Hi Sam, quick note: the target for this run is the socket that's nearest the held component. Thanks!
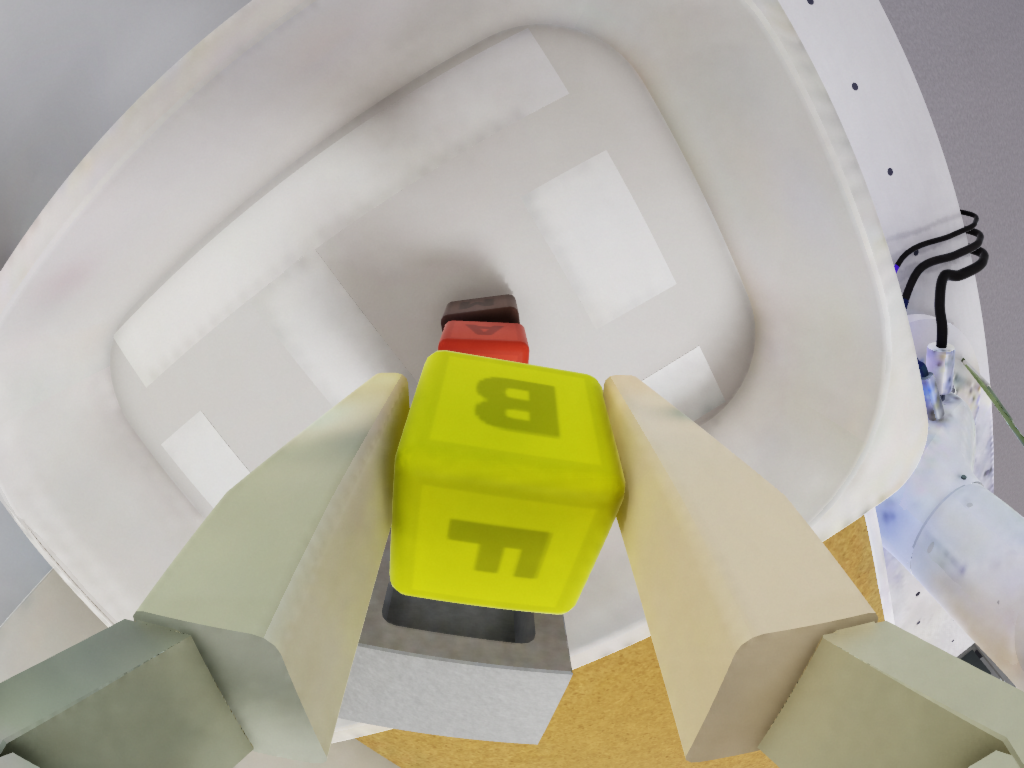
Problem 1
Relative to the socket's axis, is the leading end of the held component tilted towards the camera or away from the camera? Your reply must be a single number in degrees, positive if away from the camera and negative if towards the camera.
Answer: 11

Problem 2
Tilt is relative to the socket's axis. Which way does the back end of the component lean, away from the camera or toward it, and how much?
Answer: Toward the camera, 11 degrees.

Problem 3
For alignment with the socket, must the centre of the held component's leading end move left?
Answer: Yes

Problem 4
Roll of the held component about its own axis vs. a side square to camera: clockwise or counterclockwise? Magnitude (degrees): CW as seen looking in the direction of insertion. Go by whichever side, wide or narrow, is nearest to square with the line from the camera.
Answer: 7° counterclockwise

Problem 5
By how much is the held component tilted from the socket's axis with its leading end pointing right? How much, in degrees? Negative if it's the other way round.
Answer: 1

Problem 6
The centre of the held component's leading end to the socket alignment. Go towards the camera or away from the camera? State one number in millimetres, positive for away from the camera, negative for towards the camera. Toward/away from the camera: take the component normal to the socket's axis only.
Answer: 17

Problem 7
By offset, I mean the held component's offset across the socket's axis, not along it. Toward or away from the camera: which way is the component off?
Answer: Toward the camera
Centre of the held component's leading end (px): (485, 544)
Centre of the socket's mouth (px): (462, 583)
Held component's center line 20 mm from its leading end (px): (502, 471)
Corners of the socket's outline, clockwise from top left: (401, 529), (527, 550), (536, 645), (379, 622)
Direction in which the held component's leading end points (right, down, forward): [-0.18, 0.84, 0.51]
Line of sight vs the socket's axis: 48°
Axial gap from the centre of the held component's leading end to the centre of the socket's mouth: 28 mm
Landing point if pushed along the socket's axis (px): (463, 633)
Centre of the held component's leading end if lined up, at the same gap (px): (481, 496)
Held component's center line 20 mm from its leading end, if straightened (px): (505, 460)
